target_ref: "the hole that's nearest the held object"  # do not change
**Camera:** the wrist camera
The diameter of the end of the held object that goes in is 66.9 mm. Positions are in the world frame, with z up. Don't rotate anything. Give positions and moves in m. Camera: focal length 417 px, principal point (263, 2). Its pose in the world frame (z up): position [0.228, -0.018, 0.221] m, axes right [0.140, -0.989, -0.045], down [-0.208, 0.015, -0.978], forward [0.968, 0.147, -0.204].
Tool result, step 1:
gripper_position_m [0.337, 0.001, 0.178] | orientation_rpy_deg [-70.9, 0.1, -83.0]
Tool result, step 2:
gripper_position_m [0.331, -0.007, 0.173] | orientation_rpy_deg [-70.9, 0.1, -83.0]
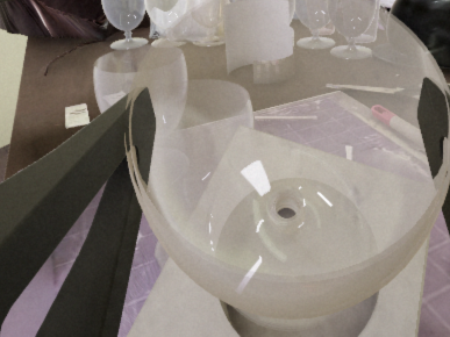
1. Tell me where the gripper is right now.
[0.331, -0.007, 0.173]
